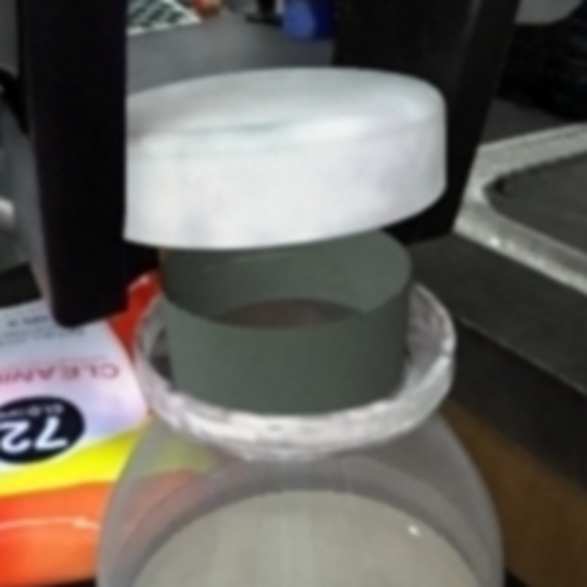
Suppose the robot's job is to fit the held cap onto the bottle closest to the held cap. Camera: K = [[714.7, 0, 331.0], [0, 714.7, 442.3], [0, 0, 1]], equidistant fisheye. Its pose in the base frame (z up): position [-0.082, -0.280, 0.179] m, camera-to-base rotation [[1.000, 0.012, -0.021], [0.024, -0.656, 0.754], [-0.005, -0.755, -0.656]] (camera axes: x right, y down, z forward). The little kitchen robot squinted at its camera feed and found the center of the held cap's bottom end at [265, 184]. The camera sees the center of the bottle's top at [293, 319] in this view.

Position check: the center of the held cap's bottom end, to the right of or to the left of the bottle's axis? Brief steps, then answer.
Lower end at [265, 184], bottle at [293, 319]
Gap along the axis ≈ 15.1 mm
Pushed straight on, it lands at [272, 313]
Its miss has a component of 20.4 px to the left
Scale that way ≈ 9.17 px/mm
Offset = 20.4 / 9.17 = 2.2 mm
So: Left
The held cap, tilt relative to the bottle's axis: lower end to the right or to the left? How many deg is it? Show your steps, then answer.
Lower end at [265, 184]
10 mm back along its center line: [257, 86]
If it were straight, that would be at [261, 87]
The difference has a component of 4.0 px to the left
At about 10.65 px/mm, that's 4.0 / 10.65 = 0.4 mm
Its rear end leans asin(0.4 / 10) = 2° that way, so its lower end points to the right
So: 2° right
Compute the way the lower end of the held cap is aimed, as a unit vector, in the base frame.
[0.04, -0.05, -1.00]
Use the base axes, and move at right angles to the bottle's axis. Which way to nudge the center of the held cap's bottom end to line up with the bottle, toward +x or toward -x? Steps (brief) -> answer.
Move to the right ≈ 2.2 mm, along [0.99, 0.11, 0.00]
Move further from the camera ≈ -1.4 mm, along [-0.11, 0.99, 0.00]
x: 2.2 × 0.99 + -1.4 × -0.11 = 2.3 mm
So: +x
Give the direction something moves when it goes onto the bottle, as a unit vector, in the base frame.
[0.00, 0.00, -1.00]
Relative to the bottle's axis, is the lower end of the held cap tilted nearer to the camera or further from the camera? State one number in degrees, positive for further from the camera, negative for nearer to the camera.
-3
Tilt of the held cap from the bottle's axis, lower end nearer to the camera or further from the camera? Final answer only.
Nearer
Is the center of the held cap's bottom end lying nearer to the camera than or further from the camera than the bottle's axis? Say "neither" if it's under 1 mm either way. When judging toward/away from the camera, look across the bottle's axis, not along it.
Further
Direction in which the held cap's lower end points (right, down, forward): [0.05, 0.79, 0.61]
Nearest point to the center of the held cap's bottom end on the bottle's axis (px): [288, 188]
